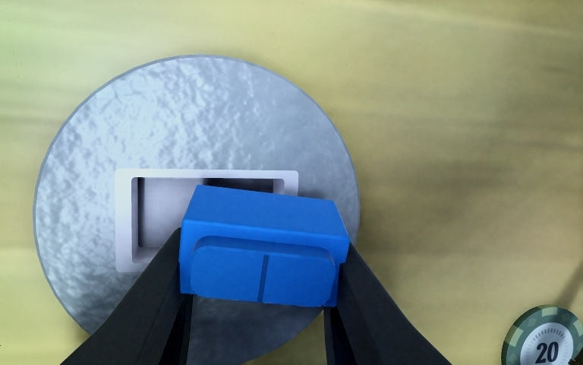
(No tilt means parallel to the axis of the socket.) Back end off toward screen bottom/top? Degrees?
Toward screen bottom, 12°
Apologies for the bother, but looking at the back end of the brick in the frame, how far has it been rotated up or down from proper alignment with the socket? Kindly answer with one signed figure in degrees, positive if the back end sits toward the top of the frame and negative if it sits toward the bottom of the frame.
-12°
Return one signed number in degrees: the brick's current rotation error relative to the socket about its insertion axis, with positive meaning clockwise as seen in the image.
5
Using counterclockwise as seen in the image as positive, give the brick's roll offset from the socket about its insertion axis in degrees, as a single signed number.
-5
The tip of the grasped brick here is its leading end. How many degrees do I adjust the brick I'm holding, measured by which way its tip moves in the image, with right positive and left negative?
-9°
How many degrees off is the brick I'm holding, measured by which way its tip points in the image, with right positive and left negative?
9°
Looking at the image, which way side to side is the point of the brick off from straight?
Right
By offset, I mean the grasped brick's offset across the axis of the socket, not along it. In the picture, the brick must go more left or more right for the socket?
More left
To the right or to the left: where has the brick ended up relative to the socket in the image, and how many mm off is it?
To the right, 11.3 mm
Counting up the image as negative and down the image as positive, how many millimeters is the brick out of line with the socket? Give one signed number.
-0.6 mm
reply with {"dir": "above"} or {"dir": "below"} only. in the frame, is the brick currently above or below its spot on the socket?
{"dir": "above"}
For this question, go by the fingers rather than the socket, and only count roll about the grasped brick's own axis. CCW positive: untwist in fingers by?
+6°
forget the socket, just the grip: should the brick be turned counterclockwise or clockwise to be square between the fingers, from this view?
counterclockwise
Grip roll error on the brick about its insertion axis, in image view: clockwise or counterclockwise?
clockwise
